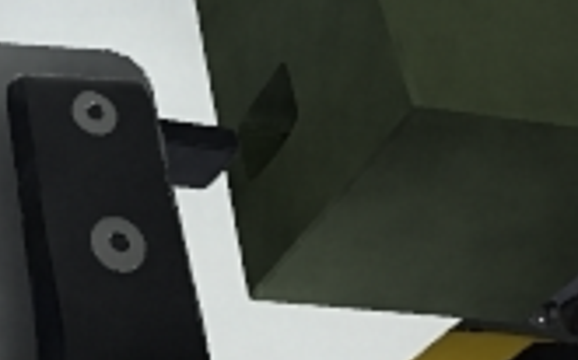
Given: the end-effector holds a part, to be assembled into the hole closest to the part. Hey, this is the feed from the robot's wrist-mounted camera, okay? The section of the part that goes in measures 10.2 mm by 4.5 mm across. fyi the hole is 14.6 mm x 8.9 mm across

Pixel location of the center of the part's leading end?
[226, 162]

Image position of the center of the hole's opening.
[267, 124]

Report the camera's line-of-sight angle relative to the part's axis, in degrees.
67°

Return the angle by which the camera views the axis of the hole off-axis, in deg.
64°

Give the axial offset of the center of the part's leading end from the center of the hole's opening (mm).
2.3 mm

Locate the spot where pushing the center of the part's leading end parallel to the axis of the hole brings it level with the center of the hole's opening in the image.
[244, 164]

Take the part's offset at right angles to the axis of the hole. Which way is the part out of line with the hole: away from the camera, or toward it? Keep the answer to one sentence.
It is out of line away from the camera.

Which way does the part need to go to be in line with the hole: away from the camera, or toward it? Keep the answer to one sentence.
It needs to go toward the camera.

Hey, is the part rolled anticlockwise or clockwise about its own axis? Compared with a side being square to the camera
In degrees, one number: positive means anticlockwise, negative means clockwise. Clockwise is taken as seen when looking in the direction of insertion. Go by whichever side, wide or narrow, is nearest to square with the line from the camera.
34

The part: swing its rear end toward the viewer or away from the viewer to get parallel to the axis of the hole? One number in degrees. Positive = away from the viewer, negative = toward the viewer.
-1
